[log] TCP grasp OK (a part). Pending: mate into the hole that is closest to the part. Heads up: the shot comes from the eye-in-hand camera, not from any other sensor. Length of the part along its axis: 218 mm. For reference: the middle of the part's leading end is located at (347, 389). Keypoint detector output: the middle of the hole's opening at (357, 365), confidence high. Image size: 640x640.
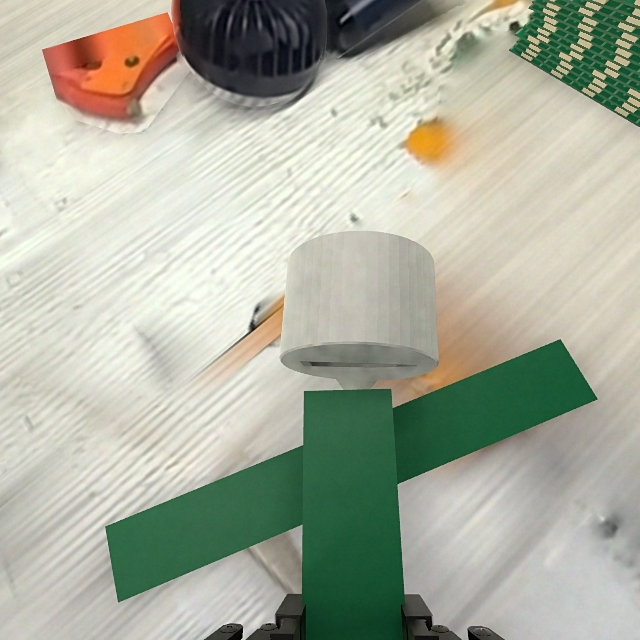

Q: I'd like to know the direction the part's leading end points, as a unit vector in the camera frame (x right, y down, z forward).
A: [0.00, -0.94, 0.34]

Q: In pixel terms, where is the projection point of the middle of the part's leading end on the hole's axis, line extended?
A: (357, 387)

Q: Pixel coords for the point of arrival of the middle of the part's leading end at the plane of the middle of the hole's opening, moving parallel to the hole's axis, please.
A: (348, 369)

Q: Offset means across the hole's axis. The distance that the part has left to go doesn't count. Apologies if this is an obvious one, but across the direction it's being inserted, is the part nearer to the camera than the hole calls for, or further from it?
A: further

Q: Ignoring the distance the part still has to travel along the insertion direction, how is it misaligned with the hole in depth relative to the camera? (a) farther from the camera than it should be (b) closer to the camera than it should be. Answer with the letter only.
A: a

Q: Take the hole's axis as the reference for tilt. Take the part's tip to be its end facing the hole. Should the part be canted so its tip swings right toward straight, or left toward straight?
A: Right

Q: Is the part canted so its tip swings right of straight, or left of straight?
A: Left
